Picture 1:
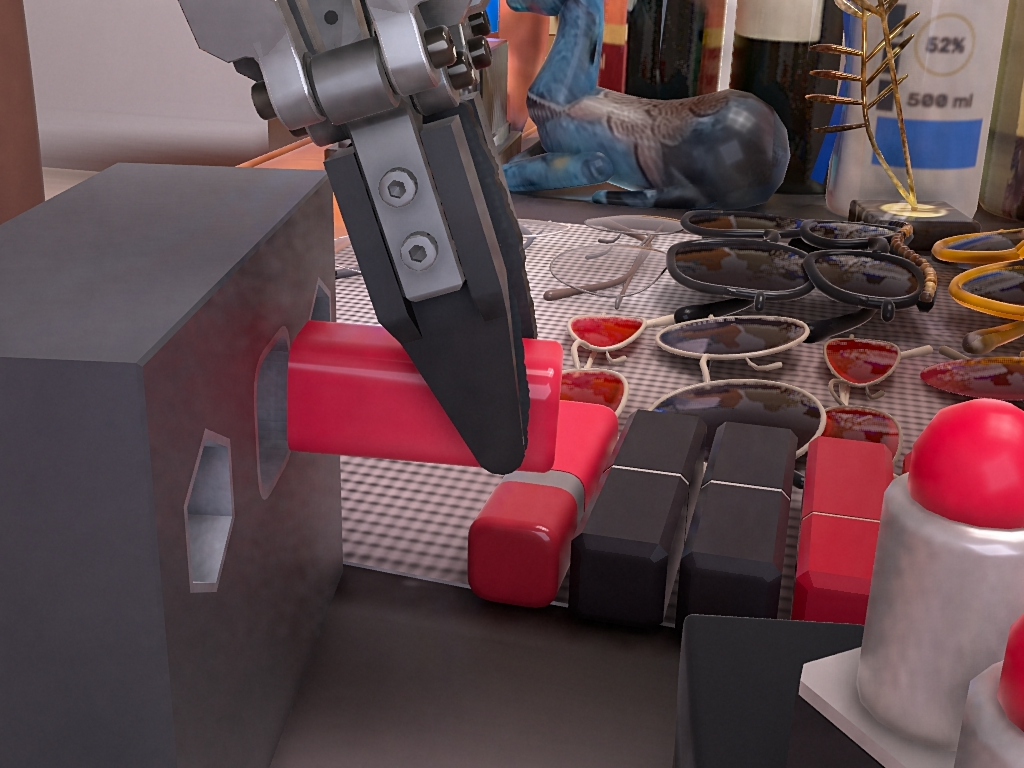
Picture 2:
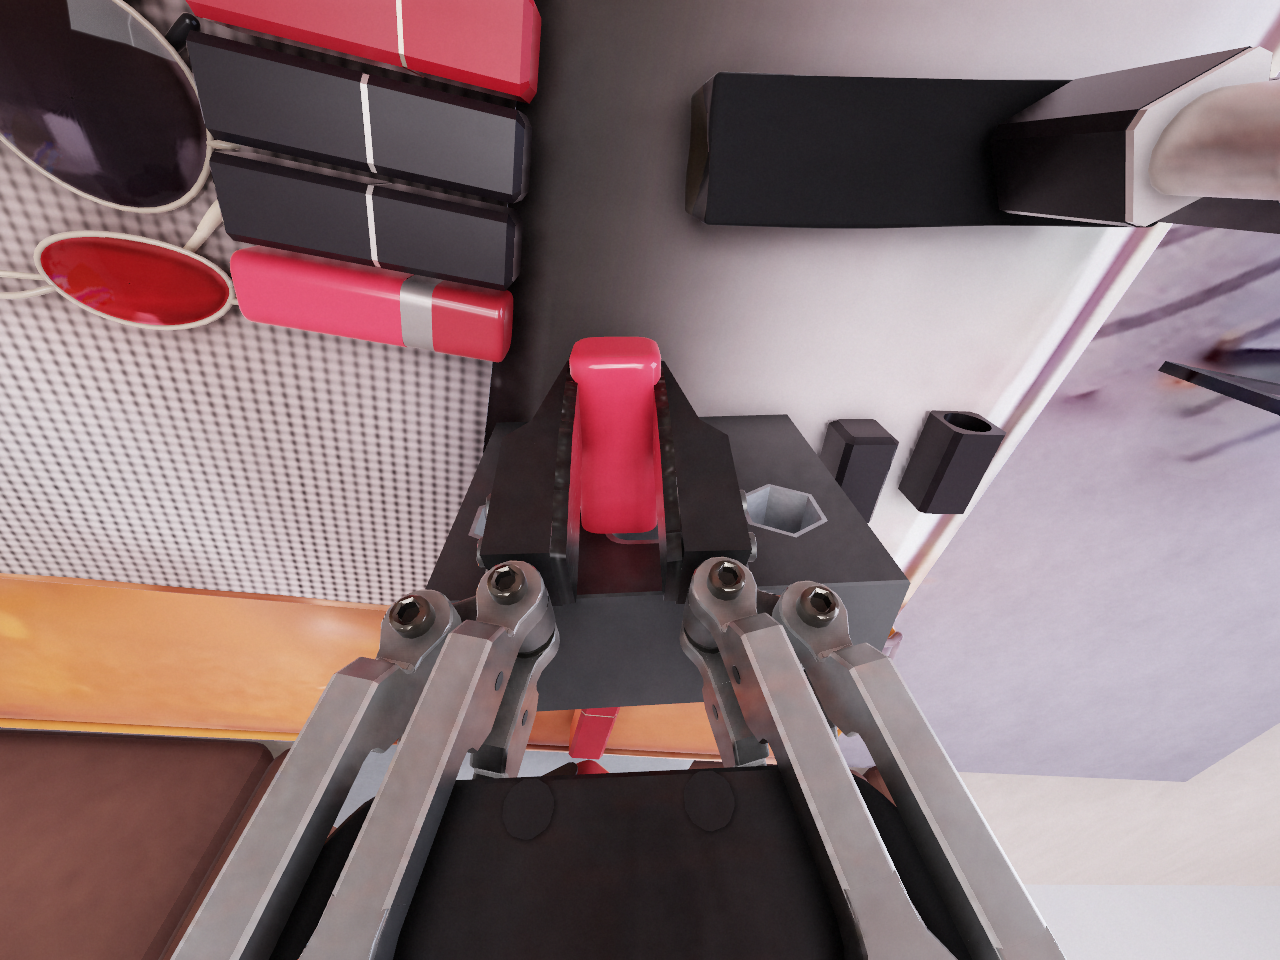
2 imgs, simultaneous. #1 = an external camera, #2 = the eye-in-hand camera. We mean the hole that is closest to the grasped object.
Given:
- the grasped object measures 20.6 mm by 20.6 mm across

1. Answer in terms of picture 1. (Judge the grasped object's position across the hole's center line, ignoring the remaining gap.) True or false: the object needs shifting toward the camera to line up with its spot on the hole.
True

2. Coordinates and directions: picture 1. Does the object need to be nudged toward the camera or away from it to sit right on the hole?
Toward it

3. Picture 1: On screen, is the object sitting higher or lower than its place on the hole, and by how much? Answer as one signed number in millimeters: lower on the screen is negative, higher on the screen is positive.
+4.9 mm

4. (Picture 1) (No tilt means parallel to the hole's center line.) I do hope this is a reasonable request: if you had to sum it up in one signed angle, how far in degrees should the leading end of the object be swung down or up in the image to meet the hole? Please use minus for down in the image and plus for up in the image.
-2°

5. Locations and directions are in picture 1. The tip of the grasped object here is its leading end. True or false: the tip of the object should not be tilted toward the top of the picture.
True
